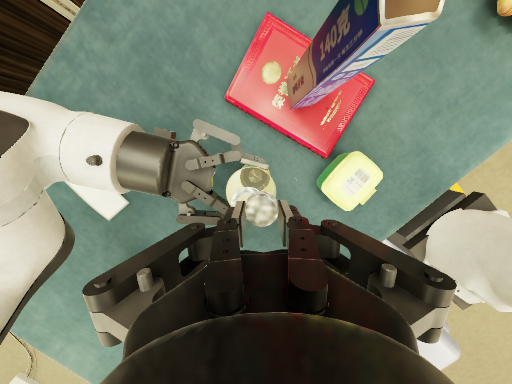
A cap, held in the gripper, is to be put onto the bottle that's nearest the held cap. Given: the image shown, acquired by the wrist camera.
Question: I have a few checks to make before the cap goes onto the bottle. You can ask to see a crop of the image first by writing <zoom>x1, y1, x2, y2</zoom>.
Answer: <zoom>210, 150, 310, 250</zoom>
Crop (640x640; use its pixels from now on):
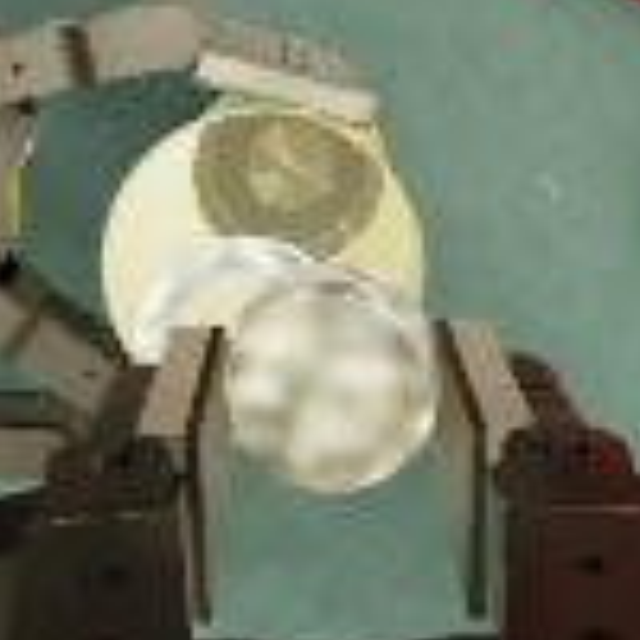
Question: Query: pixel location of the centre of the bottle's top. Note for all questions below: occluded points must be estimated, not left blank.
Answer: [237, 362]
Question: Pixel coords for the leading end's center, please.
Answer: [330, 364]
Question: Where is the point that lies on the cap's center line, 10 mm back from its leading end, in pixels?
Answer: [331, 385]
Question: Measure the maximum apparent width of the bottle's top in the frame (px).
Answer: 175 px
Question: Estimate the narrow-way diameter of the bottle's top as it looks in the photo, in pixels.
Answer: 167 px
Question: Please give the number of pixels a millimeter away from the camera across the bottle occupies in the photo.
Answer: 6.8
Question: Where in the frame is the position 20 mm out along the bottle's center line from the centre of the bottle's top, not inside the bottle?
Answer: [226, 409]
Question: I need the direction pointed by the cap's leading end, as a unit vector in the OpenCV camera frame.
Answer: [0.02, -0.19, 0.98]
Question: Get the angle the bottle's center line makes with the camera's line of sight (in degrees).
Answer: 17°
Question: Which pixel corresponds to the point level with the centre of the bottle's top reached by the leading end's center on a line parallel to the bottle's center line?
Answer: [330, 346]
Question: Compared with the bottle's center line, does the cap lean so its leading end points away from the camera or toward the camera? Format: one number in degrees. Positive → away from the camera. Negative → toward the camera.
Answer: +2
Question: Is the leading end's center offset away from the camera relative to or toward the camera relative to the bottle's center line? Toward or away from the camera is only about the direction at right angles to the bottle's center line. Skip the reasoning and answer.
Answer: Toward
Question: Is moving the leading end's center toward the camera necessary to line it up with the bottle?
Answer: No
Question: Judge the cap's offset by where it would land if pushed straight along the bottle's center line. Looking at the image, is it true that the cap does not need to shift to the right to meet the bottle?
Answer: Yes
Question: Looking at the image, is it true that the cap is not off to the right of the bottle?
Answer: No
